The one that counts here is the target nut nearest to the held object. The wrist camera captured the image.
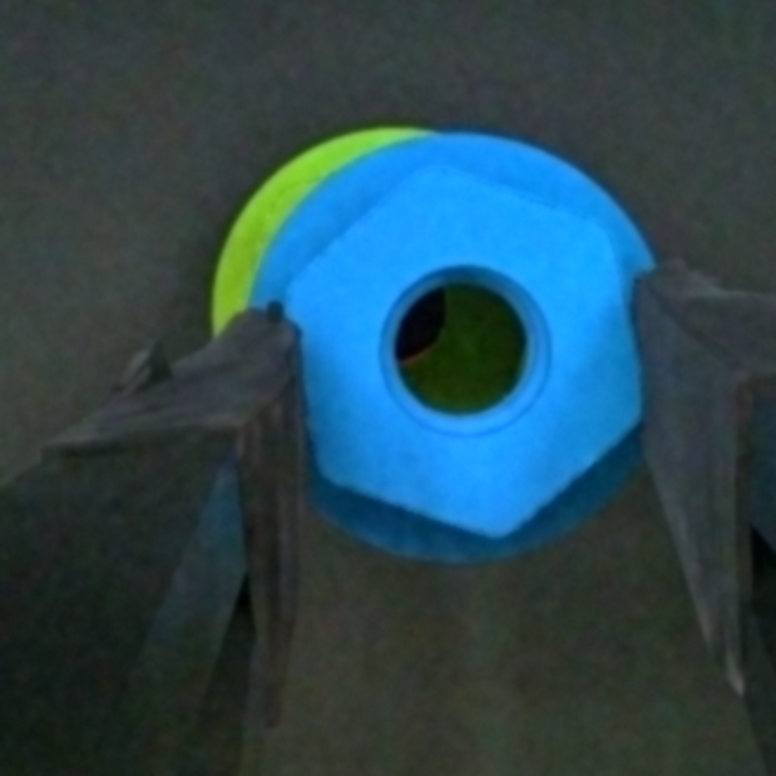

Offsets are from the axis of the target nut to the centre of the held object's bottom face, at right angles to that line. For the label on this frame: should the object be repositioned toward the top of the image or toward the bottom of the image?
Top

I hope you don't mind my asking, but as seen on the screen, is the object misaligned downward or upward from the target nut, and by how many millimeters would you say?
Downward, 3.6 mm

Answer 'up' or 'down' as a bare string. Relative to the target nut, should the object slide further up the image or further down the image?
up

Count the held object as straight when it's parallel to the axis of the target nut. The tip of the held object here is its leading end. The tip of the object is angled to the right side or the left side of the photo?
It is angled to the left side.

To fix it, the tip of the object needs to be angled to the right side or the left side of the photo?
It needs to be angled to the right side.

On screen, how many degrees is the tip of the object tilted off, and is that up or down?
2°, up

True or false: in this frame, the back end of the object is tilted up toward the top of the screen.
False

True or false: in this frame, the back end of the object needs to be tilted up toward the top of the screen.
True

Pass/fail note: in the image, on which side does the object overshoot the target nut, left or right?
Right
